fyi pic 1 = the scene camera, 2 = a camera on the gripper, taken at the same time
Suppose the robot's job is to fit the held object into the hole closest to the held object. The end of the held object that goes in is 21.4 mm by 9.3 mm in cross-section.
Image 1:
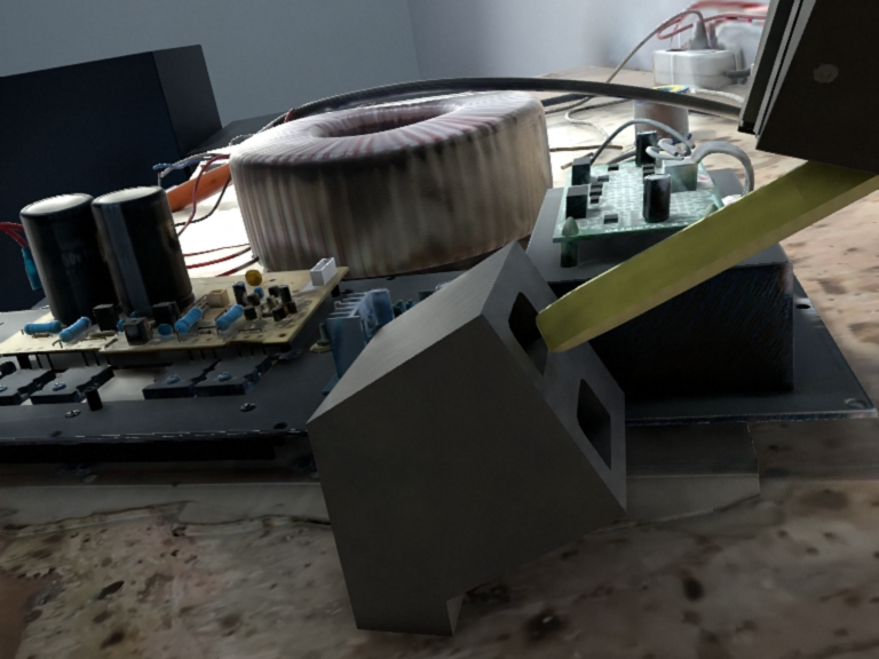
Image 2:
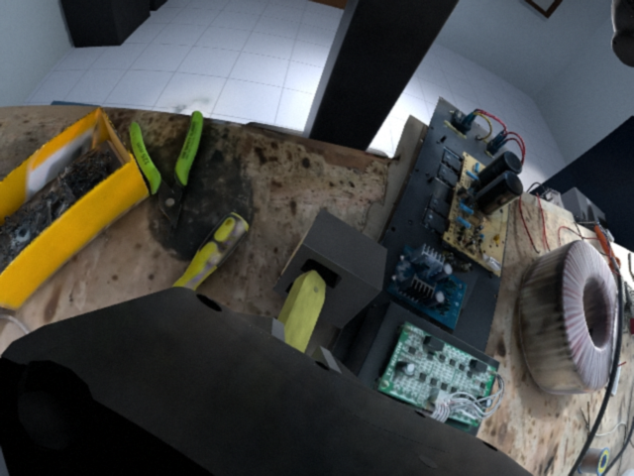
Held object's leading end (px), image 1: (547, 335)
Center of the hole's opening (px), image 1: (530, 329)
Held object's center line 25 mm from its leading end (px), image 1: (649, 281)
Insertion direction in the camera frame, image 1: [-0.79, 0.50, 0.37]
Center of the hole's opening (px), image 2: (321, 273)
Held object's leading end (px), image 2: (315, 277)
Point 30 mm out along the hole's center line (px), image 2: (308, 305)
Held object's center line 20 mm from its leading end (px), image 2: (306, 299)
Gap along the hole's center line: 0.0029 m
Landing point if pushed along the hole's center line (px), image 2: (317, 274)
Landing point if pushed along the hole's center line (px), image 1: (536, 341)
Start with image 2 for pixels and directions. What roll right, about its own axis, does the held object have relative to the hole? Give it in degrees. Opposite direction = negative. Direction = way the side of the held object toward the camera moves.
25
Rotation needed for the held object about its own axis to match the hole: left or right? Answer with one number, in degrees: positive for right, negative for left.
-25
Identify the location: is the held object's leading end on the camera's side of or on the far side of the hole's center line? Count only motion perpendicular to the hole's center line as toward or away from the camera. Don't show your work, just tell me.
Far side
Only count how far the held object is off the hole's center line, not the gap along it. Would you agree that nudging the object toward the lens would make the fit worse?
No
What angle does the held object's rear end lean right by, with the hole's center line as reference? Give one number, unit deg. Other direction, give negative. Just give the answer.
0
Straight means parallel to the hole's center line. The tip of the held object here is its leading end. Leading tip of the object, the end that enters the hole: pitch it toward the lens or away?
Away
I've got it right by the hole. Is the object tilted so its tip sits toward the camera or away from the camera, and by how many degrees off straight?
Tip toward the camera, 3°
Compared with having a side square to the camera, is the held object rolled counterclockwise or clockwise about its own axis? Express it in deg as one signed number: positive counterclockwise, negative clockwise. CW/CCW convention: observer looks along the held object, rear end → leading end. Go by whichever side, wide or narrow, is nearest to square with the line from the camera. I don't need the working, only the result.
-36
